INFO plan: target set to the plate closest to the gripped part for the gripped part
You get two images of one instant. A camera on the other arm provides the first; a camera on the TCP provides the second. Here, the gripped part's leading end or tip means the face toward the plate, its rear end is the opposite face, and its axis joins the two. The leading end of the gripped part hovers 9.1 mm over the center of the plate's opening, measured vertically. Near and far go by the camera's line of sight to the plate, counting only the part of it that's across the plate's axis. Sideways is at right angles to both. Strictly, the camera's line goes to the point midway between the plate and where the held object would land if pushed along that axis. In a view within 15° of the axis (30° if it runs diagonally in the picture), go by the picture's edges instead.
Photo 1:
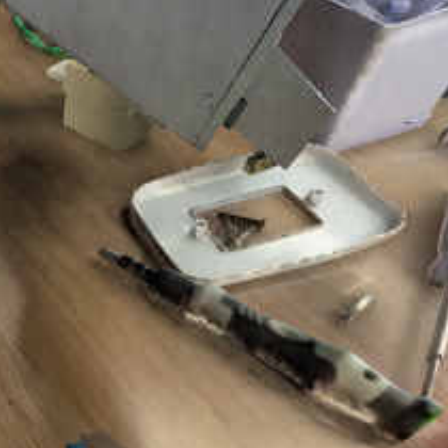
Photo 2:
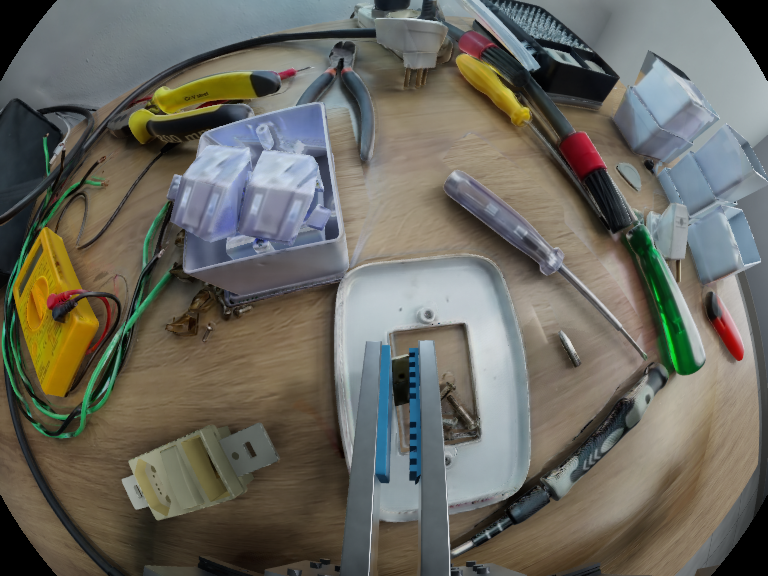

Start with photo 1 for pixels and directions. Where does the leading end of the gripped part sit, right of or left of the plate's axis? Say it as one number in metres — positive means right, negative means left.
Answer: -0.0083
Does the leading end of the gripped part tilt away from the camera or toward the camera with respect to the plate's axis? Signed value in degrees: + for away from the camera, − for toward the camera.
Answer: 5
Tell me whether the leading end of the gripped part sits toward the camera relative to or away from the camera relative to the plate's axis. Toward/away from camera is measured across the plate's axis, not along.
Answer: Away
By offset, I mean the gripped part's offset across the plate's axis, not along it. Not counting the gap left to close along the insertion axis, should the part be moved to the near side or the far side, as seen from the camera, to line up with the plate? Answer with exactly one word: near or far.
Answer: near
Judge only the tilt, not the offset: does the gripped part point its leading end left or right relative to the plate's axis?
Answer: Right
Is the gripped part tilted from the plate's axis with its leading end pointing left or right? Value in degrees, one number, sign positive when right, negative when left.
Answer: 8
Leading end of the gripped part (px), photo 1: [265, 166]
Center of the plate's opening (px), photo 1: [261, 207]
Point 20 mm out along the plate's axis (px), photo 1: [286, 159]
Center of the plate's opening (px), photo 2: [438, 387]
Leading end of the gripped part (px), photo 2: [400, 378]
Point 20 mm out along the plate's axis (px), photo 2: [448, 389]
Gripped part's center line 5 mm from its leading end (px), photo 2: [401, 380]
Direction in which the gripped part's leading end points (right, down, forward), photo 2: [-0.01, 0.14, 0.99]
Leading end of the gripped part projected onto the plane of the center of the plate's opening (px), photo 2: [399, 378]
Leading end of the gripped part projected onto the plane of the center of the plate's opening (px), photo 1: [254, 186]
